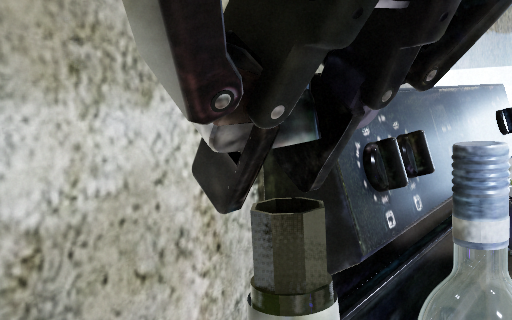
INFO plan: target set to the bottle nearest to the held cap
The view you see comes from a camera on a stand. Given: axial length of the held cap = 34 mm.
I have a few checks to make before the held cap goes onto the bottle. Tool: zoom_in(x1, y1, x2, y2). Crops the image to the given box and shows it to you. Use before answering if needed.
zoom_in(180, 10, 460, 290)
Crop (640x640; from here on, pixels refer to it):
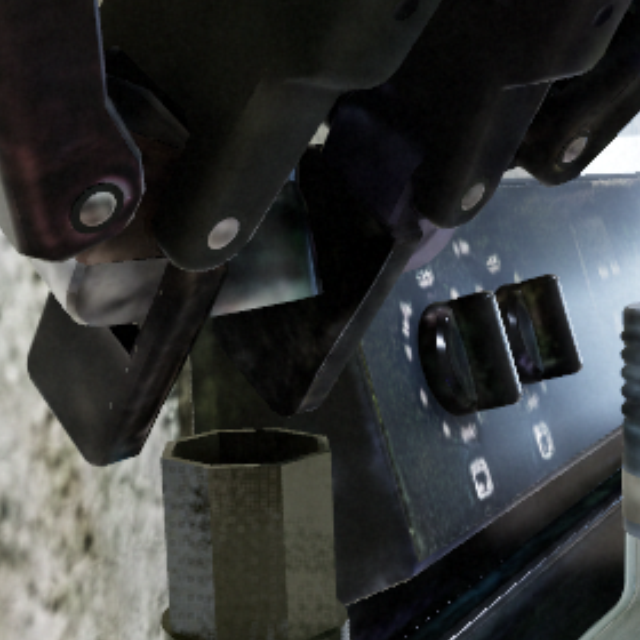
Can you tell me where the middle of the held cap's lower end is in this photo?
(214, 313)
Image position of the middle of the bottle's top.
(245, 446)
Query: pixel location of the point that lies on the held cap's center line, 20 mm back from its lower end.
(187, 172)
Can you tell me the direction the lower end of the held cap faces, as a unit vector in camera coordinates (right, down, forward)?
[0.19, 0.98, 0.05]
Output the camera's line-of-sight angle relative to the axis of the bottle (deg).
77.0
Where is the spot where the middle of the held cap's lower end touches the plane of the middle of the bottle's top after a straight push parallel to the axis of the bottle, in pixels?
(221, 450)
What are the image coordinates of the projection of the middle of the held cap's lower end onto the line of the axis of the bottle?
(238, 310)
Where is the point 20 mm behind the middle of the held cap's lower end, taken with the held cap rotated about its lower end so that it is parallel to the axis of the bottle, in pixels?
(206, 169)
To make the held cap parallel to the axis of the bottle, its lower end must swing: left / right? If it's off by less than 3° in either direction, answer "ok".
Left
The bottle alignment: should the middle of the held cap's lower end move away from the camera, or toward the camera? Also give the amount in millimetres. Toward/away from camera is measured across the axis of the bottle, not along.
2.0 mm away
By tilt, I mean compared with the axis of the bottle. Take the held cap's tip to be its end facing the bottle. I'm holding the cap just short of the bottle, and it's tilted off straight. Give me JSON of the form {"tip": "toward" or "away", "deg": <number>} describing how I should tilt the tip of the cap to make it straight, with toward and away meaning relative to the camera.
{"tip": "away", "deg": 4.3}
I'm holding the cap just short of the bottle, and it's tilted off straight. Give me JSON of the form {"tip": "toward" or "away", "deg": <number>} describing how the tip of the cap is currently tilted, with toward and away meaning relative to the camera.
{"tip": "toward", "deg": 4.3}
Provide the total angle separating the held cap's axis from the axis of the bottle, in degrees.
8.8
